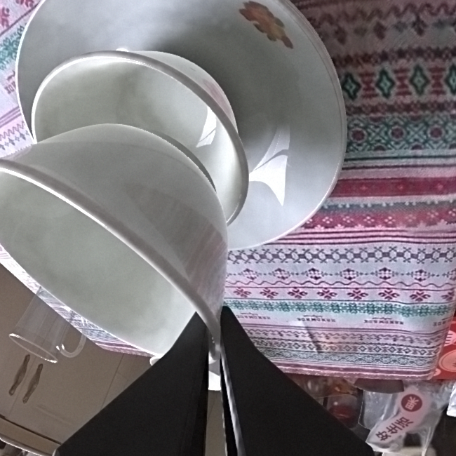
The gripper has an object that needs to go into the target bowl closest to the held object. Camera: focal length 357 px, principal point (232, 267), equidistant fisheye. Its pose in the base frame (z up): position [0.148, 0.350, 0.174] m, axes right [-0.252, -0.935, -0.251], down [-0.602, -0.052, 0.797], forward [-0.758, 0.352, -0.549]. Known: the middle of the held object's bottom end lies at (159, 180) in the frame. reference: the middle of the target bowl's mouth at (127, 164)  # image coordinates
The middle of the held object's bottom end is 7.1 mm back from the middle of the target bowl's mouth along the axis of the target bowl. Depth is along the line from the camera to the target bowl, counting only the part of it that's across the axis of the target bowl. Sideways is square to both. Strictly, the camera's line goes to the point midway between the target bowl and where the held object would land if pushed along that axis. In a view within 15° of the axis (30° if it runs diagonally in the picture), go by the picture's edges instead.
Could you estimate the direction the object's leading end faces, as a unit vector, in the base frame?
[-0.01, -0.17, -0.99]

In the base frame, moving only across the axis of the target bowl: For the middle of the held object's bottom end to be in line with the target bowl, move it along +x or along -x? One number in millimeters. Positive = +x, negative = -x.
+5

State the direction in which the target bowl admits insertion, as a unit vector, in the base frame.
[0.00, 0.00, -1.00]

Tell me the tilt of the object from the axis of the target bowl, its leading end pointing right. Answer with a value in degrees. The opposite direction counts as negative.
+7

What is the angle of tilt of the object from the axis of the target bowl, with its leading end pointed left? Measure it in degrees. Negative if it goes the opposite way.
-7

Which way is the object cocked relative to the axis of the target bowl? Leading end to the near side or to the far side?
near side

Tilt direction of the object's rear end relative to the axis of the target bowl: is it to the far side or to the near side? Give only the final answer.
far side

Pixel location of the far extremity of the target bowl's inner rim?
(98, 218)

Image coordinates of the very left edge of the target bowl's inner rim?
(36, 108)

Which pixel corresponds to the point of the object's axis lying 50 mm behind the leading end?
(87, 275)

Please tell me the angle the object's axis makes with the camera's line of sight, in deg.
55°

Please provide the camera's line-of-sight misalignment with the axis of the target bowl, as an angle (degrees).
49°

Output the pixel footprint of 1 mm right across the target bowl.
2.2

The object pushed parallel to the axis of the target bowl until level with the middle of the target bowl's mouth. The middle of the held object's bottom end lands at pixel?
(165, 170)
